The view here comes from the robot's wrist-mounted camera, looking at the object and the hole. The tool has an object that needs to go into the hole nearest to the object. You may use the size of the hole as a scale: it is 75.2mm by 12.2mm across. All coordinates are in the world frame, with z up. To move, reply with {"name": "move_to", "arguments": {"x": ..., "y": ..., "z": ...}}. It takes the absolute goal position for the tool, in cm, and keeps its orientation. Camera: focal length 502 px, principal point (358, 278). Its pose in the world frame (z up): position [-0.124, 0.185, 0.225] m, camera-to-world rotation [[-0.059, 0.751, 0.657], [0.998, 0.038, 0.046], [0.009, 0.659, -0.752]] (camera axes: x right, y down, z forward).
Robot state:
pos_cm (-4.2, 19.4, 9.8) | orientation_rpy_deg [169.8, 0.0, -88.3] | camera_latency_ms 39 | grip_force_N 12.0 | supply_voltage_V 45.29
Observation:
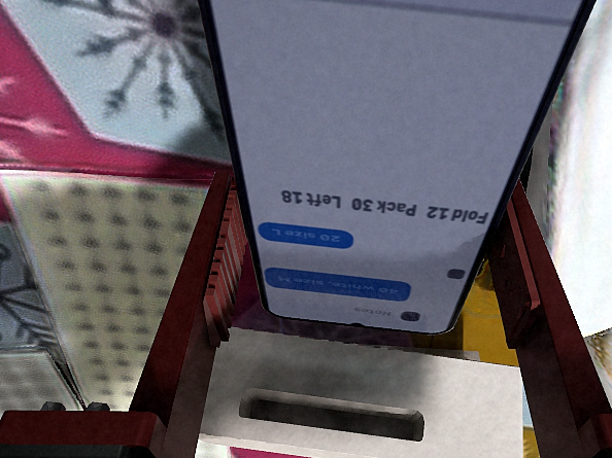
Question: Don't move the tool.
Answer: {"name": "move_to", "arguments": {"x": -4.2, "y": 19.4, "z": 9.8}}
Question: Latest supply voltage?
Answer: 45.29 V
